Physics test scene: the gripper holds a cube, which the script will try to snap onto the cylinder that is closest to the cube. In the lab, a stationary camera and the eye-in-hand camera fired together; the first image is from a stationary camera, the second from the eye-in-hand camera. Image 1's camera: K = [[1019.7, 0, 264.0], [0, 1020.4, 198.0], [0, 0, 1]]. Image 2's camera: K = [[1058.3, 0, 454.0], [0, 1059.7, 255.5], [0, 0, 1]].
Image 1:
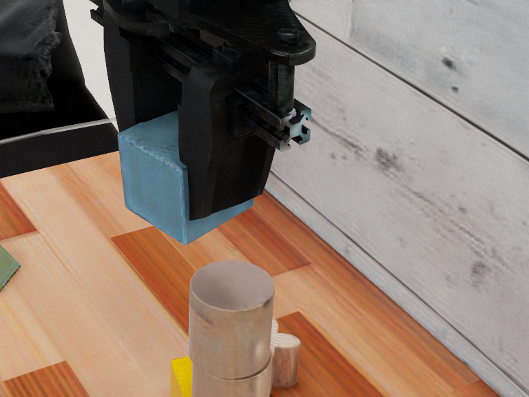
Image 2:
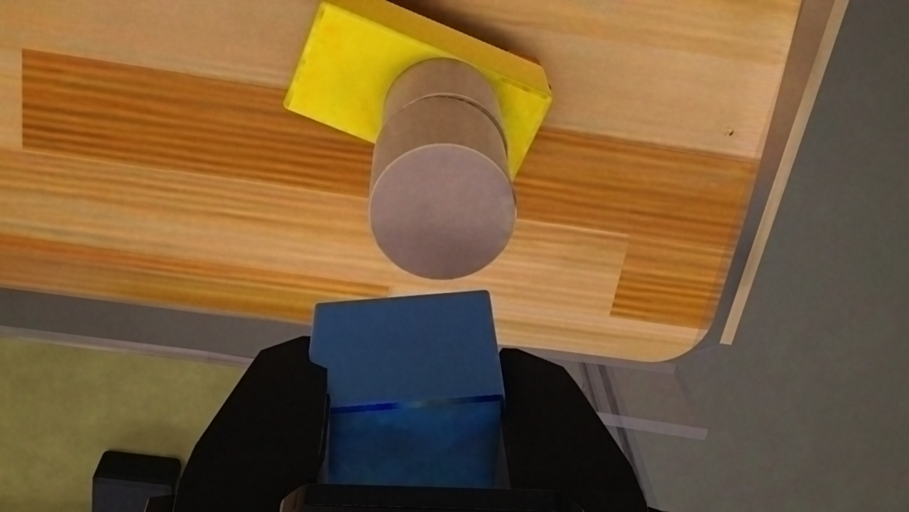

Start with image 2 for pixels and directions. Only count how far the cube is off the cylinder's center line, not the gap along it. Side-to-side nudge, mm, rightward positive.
7 mm

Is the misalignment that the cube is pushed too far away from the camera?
Yes

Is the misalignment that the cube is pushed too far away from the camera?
Yes

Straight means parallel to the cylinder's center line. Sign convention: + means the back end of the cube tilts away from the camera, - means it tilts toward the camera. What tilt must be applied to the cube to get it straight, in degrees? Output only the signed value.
-5
